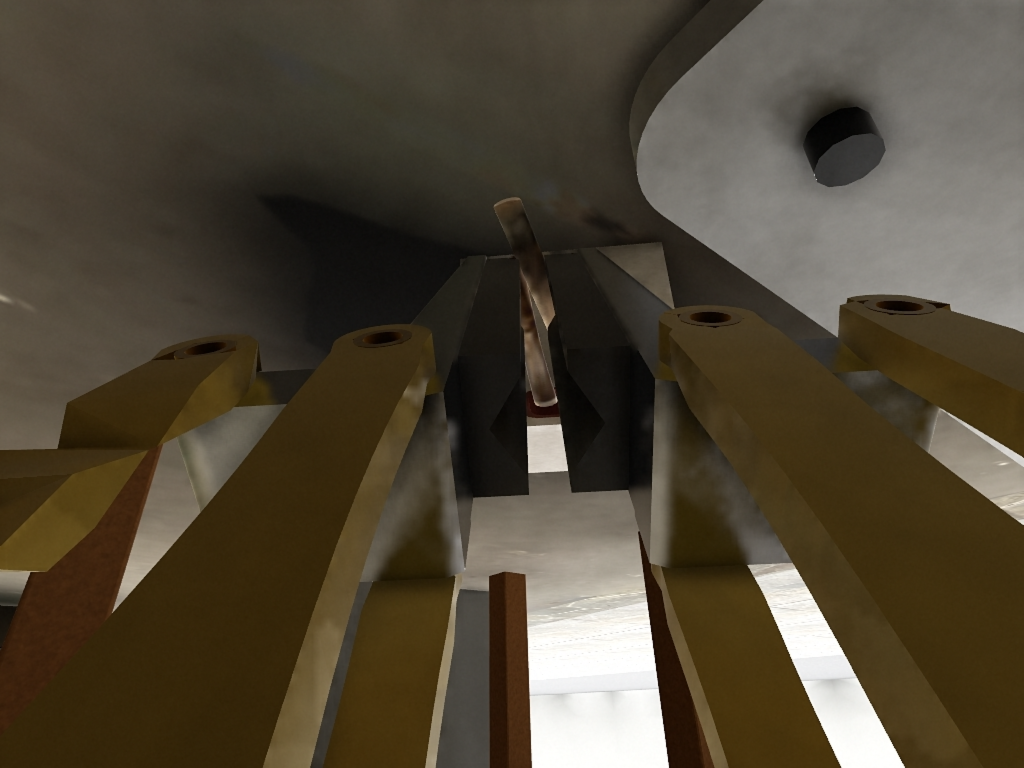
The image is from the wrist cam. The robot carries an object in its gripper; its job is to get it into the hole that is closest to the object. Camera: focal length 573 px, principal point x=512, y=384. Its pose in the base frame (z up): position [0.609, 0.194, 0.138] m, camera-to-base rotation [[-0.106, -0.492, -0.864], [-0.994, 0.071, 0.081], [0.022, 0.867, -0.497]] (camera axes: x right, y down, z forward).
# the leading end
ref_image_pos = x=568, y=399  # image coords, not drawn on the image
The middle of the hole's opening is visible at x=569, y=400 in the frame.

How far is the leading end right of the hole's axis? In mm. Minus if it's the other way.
0
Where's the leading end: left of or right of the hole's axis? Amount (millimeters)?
0 mm
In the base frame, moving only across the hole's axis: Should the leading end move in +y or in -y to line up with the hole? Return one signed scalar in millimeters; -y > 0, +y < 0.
0
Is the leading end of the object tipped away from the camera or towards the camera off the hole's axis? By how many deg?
1 degree towards
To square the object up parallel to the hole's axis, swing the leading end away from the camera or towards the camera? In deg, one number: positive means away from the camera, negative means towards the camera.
1
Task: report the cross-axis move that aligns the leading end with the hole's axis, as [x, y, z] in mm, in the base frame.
[0.0, -0.3, -0.2]
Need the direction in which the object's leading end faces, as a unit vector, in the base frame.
[-0.99, -0.15, 0.02]
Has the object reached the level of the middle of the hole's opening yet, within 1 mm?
Yes
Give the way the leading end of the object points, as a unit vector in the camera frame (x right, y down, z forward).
[0.25, 0.49, 0.83]
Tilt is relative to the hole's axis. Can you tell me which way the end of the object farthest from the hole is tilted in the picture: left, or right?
Left
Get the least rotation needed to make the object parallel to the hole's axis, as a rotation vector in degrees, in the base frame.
[0, -1, -8]
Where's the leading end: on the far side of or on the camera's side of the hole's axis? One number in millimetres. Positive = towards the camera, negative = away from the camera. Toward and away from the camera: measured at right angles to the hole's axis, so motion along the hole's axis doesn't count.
0
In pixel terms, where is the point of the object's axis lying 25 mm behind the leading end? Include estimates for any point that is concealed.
x=554, y=359
